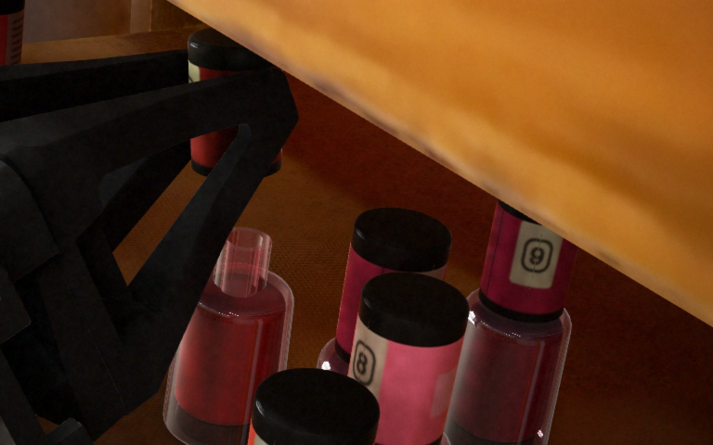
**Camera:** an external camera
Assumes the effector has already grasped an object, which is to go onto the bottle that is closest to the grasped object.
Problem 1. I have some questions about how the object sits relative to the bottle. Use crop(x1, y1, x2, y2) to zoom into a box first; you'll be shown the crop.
crop(30, 10, 350, 330)
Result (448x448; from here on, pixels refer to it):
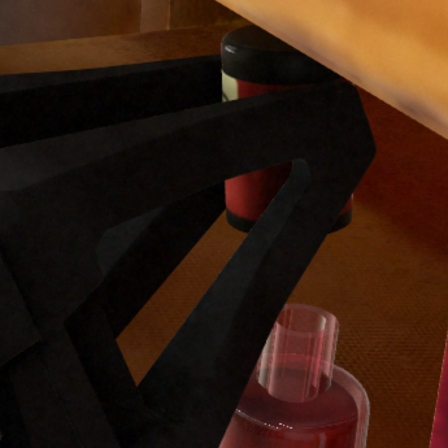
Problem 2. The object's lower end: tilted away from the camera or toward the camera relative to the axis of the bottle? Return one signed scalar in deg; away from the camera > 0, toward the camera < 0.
-4
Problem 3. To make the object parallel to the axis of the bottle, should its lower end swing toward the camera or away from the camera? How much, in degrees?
away, 4°
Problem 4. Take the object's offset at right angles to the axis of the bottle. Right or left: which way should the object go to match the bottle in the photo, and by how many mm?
Right, 4.3 mm
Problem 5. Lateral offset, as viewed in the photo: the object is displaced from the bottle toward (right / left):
Left
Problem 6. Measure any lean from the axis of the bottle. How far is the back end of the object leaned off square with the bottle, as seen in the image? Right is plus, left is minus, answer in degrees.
-7°
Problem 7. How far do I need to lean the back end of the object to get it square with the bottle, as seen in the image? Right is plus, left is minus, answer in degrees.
7°
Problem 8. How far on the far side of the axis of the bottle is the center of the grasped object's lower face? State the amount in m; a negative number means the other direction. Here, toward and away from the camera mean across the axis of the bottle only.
0.0081
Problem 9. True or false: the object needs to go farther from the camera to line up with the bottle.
False
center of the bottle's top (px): (301, 320)
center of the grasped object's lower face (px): (289, 217)
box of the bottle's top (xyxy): [263, 303, 339, 338]
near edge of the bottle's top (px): (299, 337)
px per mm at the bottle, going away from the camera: 2.6
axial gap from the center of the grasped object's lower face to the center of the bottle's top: 0.0153 m
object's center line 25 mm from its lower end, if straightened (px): (307, 80)
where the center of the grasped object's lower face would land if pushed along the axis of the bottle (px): (279, 297)
